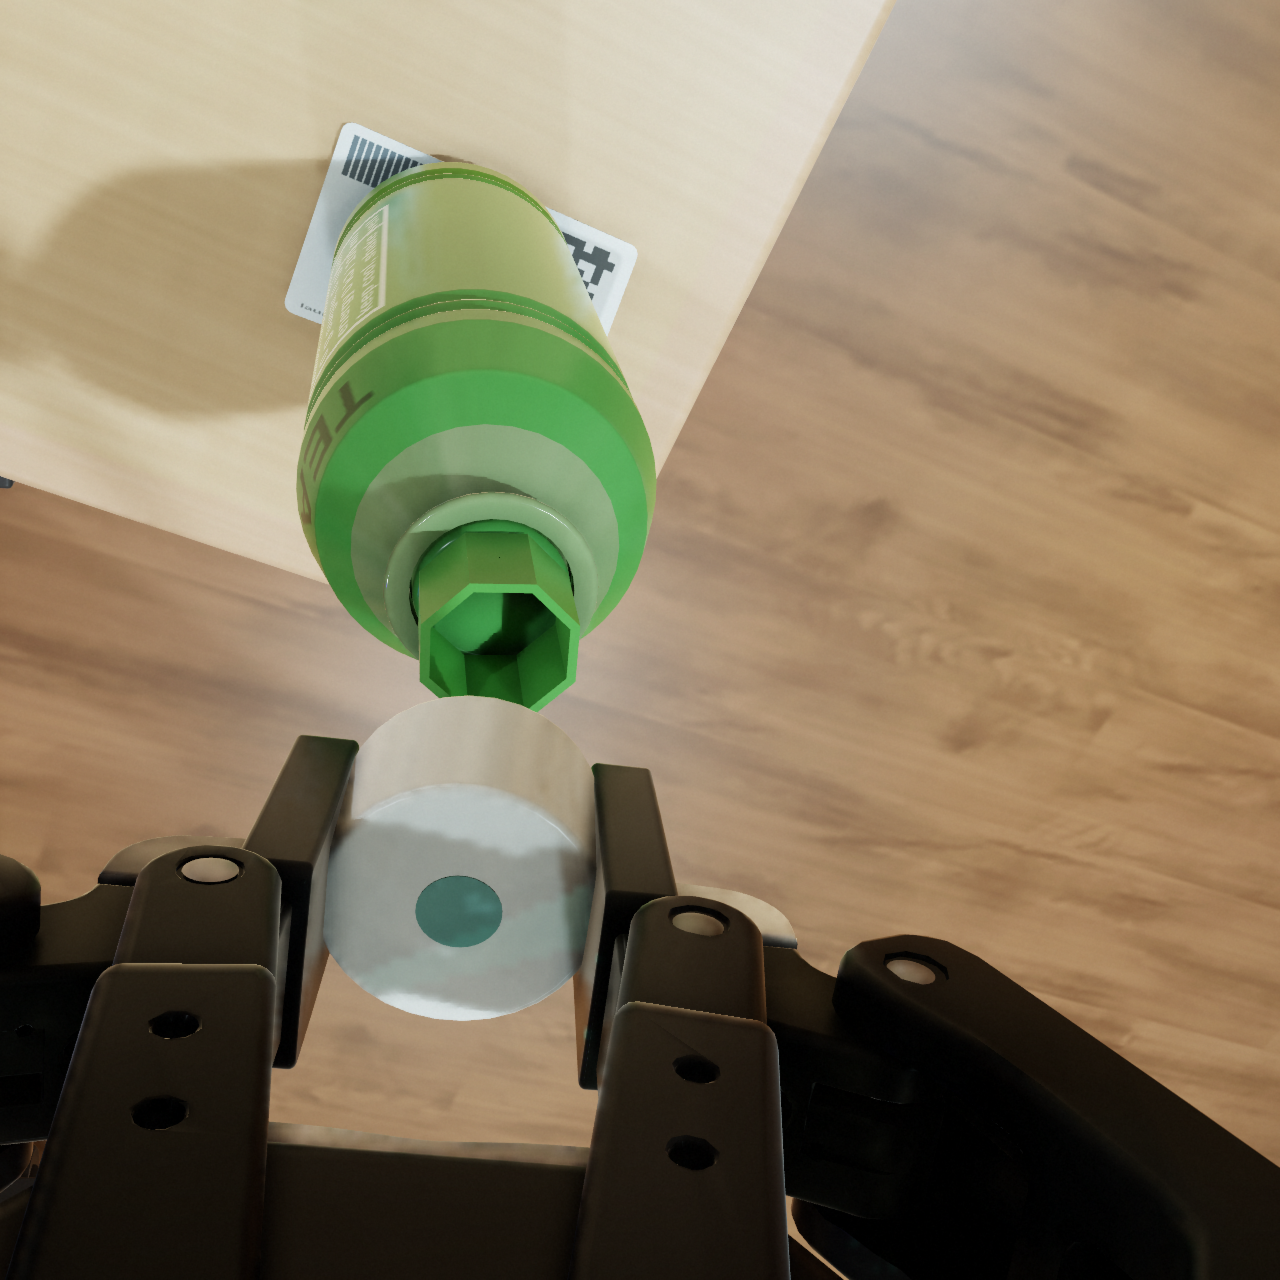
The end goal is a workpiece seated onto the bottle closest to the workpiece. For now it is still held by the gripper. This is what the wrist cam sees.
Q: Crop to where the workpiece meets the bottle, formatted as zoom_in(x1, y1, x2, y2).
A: zoom_in(130, 350, 850, 1070)
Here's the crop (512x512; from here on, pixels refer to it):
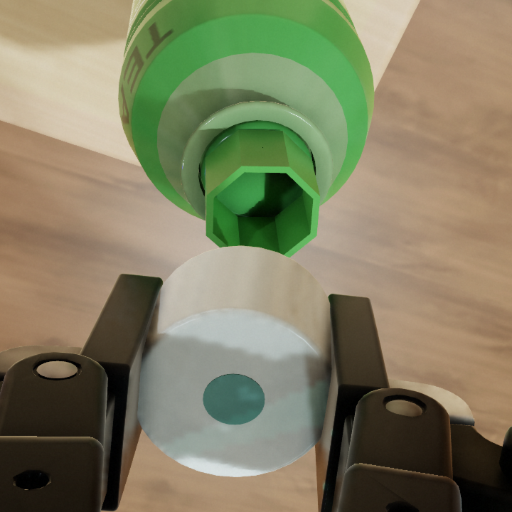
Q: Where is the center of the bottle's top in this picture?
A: (263, 216)
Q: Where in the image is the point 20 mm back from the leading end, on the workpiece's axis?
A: (234, 396)
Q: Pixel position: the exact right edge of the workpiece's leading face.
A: (334, 318)
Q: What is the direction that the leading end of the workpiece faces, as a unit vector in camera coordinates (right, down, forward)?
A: [-0.05, -0.42, 0.91]
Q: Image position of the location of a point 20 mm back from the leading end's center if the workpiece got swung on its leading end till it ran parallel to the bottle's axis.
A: (249, 405)
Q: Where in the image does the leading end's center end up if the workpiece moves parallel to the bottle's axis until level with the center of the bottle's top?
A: (234, 201)
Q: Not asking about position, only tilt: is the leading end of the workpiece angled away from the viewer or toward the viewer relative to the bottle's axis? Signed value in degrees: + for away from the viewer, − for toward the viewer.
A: 5
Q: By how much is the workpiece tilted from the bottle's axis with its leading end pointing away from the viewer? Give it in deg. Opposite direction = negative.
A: 5
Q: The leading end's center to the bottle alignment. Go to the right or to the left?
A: right
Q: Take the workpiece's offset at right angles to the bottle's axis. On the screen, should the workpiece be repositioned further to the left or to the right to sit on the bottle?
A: It should be repositioned further to the right.
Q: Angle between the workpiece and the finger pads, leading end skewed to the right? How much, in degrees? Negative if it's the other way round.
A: 0
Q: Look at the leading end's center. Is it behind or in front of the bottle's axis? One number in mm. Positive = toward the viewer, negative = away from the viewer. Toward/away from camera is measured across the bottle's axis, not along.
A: 4
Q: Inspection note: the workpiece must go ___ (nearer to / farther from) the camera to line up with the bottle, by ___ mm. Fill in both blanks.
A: Farther from, 4 mm
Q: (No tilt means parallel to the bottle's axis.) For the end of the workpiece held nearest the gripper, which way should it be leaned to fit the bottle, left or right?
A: right
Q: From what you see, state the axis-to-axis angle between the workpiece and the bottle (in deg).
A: 8°
